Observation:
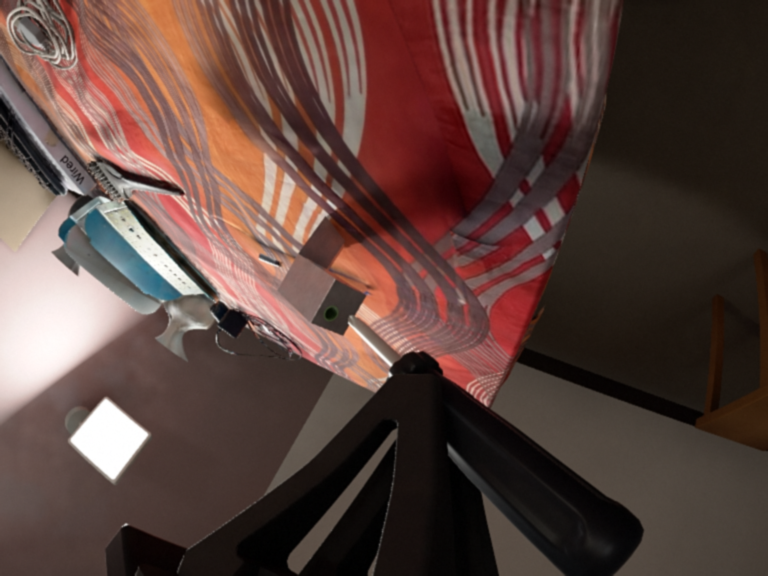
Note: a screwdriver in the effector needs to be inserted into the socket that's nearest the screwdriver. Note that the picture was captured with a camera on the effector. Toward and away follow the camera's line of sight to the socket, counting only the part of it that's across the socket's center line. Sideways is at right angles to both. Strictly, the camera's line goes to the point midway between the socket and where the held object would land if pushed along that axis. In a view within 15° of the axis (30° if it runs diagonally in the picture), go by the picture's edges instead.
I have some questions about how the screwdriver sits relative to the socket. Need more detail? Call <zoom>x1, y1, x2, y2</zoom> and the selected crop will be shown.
<zoom>300, 260, 400, 360</zoom>
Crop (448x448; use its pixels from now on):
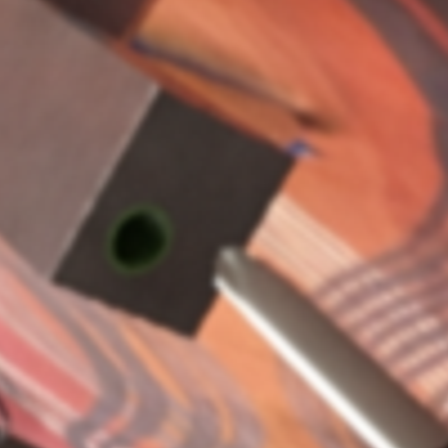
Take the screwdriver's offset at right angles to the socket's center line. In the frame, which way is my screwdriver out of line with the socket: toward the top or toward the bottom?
top
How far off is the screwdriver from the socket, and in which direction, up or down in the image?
4 mm up
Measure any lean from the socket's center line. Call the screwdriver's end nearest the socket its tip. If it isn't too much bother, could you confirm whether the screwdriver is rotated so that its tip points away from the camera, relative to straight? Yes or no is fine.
Yes
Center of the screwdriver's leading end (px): (224, 254)
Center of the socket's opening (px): (139, 239)
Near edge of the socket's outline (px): (120, 224)
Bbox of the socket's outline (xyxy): [112, 211, 165, 267]
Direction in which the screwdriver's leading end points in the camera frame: [-0.47, -0.32, 0.82]
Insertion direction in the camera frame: [-0.58, -0.34, 0.74]
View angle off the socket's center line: 38 degrees
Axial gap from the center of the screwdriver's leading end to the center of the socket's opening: 12 mm
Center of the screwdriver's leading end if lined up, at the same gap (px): (205, 294)
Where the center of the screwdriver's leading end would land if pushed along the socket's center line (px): (156, 202)
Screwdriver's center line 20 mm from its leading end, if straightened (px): (352, 353)
